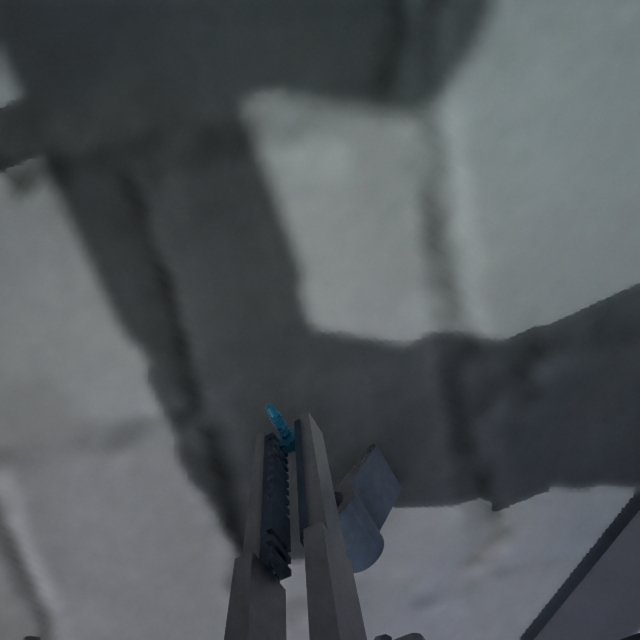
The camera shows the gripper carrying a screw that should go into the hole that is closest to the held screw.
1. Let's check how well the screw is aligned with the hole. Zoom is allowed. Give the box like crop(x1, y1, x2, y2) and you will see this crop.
crop(190, 380, 380, 570)
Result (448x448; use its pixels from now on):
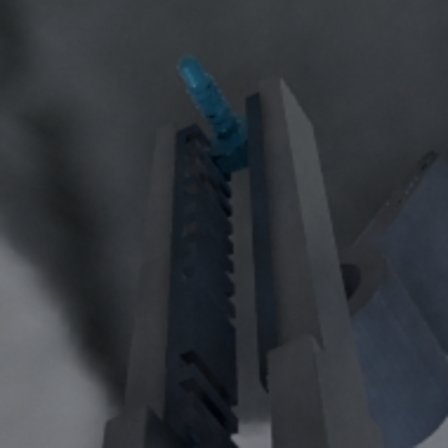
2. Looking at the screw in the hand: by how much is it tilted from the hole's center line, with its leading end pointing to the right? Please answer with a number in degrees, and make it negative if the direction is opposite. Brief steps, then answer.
Leading end at (245, 157)
20 mm back along its center line: (184, 59)
If it were straight, that would be at (183, 59)
The difference has a component of 1.0 px to the right
At about 6.34 px/mm, that's 1.0 / 6.34 = 0.2 mm
Its back end leans asin(0.2 / 20) = 1° that way, so its leading end points to the left
Answer: -1
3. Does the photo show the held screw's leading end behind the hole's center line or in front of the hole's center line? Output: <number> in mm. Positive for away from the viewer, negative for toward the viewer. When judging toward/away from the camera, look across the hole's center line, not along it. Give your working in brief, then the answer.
Leading end at (245, 157), hole at (331, 288)
Gap along the axis ≈ 25.2 mm
Pushed straight in, it lands at (320, 275)
Its miss has a component of 17.4 px away from the viewer
Scale that way ≈ 3.21 px/mm
Offset = 17.4 / 3.21 = 5.4 mm
Answer: 5.4
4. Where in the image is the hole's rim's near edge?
(342, 305)
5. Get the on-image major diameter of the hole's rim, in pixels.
69 px
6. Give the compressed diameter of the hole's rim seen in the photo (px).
37 px
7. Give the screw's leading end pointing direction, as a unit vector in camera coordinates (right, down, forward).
[0.48, 0.85, 0.22]
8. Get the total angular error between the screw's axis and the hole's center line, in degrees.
1 degree
